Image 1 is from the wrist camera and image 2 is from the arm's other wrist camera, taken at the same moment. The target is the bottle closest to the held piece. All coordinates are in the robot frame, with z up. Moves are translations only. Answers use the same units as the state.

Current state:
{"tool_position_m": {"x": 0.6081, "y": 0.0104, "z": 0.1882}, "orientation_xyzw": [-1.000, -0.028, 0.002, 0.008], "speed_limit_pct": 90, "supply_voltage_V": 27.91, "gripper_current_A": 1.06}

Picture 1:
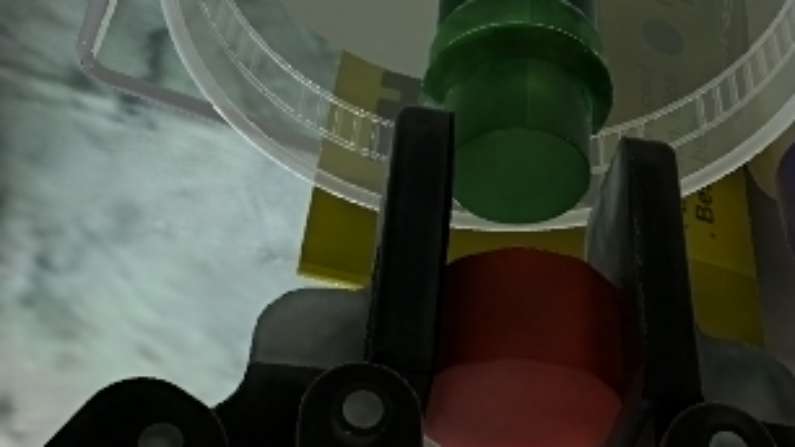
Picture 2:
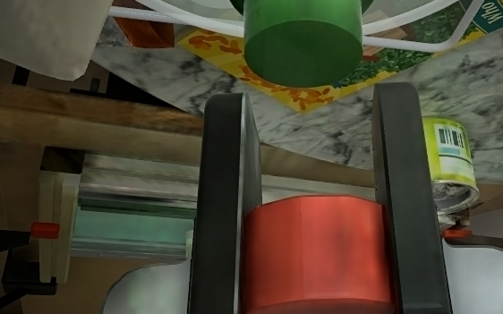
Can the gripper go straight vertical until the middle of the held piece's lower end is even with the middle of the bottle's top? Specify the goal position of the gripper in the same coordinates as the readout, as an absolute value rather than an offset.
{"x": 0.6081, "y": 0.0104, "z": 0.1618}

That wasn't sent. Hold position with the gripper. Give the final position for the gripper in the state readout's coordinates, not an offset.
{"x": 0.6081, "y": 0.0104, "z": 0.1882}
